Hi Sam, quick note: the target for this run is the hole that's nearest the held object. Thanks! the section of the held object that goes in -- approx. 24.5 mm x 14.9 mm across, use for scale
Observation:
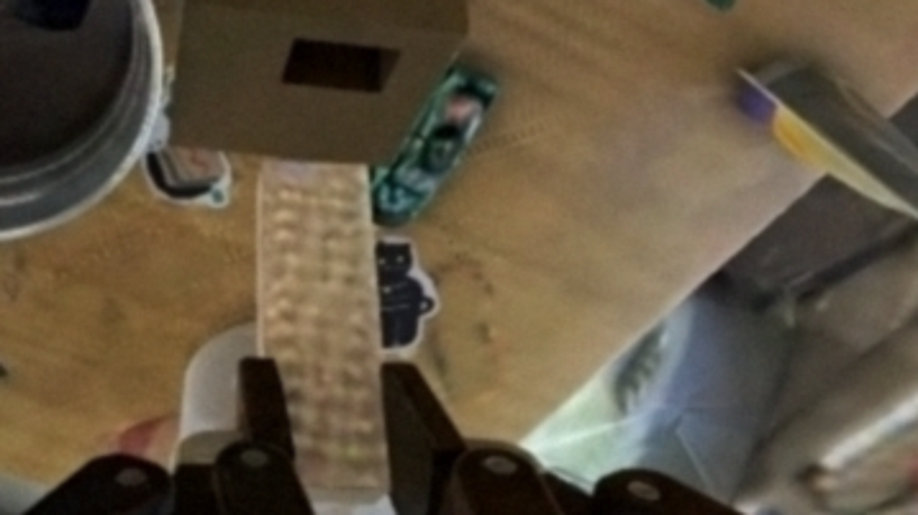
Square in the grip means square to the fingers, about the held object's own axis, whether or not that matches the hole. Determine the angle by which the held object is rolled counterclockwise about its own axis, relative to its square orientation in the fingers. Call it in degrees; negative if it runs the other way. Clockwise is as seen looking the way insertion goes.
1

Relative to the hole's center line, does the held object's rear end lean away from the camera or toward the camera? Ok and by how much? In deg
toward, 1°

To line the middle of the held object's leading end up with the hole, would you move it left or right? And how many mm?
right, 7.1 mm

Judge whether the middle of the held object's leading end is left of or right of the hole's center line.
left

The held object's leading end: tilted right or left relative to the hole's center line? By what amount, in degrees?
left, 2°

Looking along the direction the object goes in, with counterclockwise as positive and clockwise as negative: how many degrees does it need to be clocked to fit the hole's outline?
-5°

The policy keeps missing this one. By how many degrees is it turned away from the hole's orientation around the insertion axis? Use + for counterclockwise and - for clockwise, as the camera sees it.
5°
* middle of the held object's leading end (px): (310, 179)
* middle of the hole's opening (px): (339, 67)
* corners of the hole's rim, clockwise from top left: (293, 38), (402, 50), (381, 93), (280, 83)
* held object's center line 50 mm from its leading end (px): (319, 377)
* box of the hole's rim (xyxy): [280, 38, 402, 93]
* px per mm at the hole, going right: 4.0
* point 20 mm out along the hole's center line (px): (340, 132)
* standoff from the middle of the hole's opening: 32.8 mm
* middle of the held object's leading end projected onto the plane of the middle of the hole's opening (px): (310, 69)
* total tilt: 3°
